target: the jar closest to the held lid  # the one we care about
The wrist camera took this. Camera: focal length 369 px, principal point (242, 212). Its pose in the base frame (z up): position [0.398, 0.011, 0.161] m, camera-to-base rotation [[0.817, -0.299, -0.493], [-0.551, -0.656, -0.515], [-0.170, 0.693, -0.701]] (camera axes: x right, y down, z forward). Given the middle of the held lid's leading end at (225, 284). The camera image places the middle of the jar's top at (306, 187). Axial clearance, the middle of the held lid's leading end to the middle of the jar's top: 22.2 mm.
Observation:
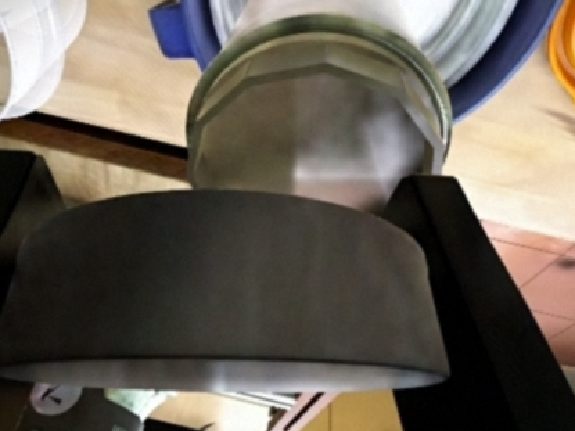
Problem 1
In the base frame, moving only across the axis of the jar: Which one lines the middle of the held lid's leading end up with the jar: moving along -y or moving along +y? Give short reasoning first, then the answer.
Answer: Move right ≈ 9.9 mm, along [0.80, -0.60, 0.00]
Move farther from the camera ≈ -0.5 mm, along [-0.60, -0.80, 0.00]
y: 9.9 × -0.6 + -0.5 × -0.8 = -5.5 mm
=> -y
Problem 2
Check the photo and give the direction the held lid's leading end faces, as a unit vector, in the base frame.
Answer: [0.04, 0.33, -0.94]
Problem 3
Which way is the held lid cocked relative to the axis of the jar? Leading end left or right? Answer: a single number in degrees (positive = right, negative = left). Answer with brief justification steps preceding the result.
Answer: Leading end at (225, 284)
10 mm back along its center line: (223, 362)
If it were straight, that would be at (208, 354)
The difference has a component of 13.6 px right
At about 8.22 px/mm, that's 13.6 / 8.22 = 1.7 mm
Its back end leans asin(1.7 / 10) = 10° that way, so its leading end points left
=> -10
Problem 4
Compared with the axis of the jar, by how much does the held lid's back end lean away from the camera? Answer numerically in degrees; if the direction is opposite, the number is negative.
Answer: 17
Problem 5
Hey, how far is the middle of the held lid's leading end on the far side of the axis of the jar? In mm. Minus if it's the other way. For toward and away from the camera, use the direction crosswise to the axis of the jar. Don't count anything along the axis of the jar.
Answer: 0.5
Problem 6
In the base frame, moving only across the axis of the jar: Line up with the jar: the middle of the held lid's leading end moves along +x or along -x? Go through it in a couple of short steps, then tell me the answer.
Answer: Move right ≈ 9.9 mm, along [0.80, -0.60, 0.00]
Move farther from the camera ≈ -0.5 mm, along [-0.60, -0.80, 0.00]
x: 9.9 × 0.8 + -0.5 × -0.6 = 8.2 mm
=> +x
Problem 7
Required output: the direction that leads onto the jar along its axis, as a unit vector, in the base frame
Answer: [0.00, 0.00, -1.00]
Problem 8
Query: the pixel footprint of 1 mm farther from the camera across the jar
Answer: 4.4
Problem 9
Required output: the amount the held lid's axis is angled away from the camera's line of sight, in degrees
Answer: 73°
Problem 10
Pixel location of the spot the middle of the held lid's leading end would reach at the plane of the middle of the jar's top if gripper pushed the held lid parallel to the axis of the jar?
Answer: (250, 181)
